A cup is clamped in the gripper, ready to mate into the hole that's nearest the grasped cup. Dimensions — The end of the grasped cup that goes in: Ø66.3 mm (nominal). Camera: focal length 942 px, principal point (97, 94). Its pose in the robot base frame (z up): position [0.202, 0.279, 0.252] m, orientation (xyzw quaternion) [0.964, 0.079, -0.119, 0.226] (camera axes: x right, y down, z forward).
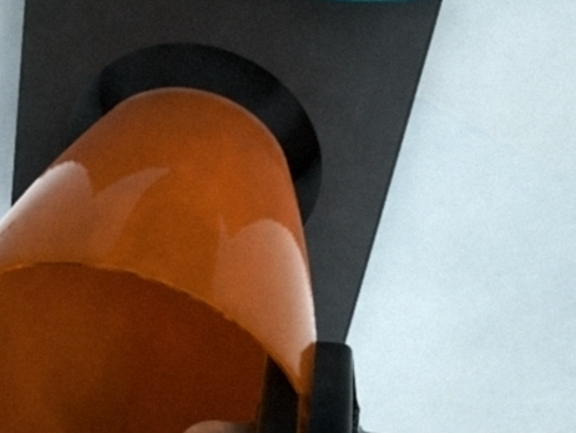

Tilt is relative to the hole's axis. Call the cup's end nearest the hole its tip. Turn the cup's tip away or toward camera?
away
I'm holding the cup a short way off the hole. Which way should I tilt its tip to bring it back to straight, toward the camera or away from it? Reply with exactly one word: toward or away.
away
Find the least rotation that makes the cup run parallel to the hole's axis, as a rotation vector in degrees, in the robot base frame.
[-7, 0, 0]
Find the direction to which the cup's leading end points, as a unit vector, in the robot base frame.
[0.00, 0.12, -0.99]
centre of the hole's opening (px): (189, 163)
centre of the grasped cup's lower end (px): (188, 171)
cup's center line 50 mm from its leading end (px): (142, 309)
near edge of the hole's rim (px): (231, 51)
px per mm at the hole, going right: 3.9
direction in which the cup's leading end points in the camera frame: [0.27, -0.52, 0.81]
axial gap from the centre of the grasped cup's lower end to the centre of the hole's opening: 4 mm
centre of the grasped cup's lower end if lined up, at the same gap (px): (186, 170)
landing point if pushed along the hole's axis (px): (191, 163)
